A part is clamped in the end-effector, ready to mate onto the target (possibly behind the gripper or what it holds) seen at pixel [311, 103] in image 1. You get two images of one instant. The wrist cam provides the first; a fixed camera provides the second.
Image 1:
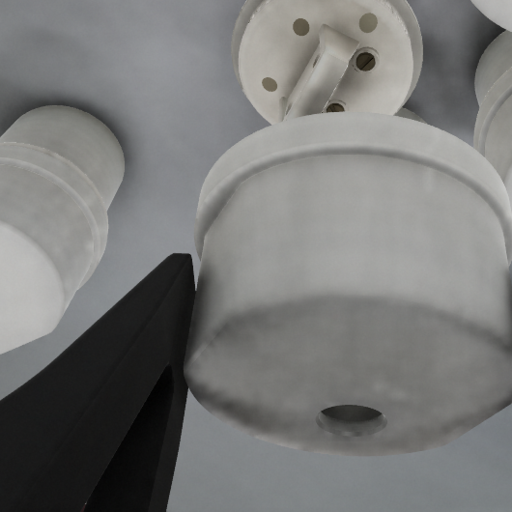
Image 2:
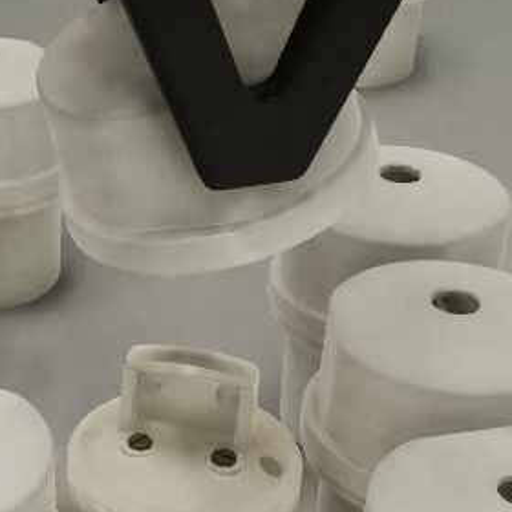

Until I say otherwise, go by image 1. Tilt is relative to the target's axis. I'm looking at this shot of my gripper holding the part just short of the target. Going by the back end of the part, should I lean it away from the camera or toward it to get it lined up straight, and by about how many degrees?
Toward the camera, 16.2°
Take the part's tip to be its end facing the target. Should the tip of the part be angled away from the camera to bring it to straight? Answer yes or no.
yes
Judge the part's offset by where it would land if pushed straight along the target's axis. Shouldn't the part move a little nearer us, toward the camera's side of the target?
No
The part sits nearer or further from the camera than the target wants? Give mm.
Nearer, 0.6 mm.
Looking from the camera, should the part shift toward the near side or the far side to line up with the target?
Far side
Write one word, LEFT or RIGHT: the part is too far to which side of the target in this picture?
RIGHT
